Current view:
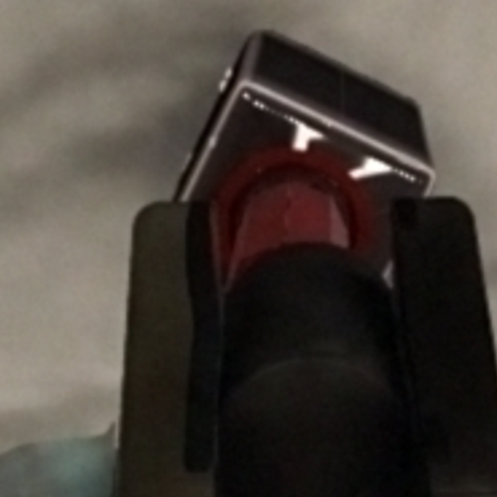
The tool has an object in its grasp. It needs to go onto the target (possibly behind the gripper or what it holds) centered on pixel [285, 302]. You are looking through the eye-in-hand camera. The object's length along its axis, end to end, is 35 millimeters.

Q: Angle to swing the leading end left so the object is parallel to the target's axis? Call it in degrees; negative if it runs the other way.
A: 0
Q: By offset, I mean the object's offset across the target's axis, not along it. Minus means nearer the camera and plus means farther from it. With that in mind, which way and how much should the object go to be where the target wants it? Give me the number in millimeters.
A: +2.1 mm
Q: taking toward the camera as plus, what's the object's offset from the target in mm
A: +2.1 mm
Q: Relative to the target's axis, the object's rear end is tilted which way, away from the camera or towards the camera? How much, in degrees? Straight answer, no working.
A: Towards, 1°
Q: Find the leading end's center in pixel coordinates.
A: (310,326)
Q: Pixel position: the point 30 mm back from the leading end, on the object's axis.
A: (313,435)
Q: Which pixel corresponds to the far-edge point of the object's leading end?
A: (308,411)
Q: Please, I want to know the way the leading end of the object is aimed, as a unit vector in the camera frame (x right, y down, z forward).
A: [-0.05, -0.27, 0.96]
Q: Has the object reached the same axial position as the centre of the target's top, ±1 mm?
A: No
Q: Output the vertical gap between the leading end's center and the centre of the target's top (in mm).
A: 14.8 mm
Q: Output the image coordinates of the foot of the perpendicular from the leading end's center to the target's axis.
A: (283,346)
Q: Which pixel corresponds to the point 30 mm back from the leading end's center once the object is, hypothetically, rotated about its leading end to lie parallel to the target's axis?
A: (310,439)
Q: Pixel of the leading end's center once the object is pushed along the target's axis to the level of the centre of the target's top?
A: (311,283)
